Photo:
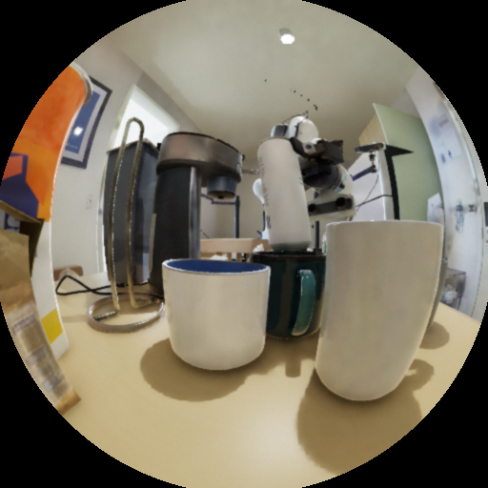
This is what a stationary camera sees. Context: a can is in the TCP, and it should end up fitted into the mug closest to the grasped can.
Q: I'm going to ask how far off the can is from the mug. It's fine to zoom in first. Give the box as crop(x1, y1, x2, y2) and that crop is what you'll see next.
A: crop(190, 110, 380, 300)
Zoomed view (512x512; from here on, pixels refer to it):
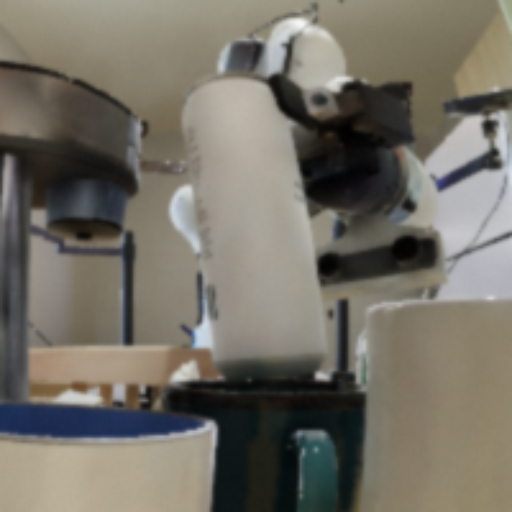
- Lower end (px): (271, 375)

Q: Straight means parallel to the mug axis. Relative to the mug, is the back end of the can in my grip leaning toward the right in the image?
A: No

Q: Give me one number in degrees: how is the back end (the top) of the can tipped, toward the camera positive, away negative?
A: -2°

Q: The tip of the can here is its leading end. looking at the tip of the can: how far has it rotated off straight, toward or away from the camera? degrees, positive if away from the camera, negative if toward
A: -2°
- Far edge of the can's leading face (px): (271, 374)
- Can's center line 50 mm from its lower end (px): (261, 271)
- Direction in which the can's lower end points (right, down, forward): [0.08, 1.00, -0.02]
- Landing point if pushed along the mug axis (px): (271, 385)
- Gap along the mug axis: 4.6 mm
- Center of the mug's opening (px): (270, 385)
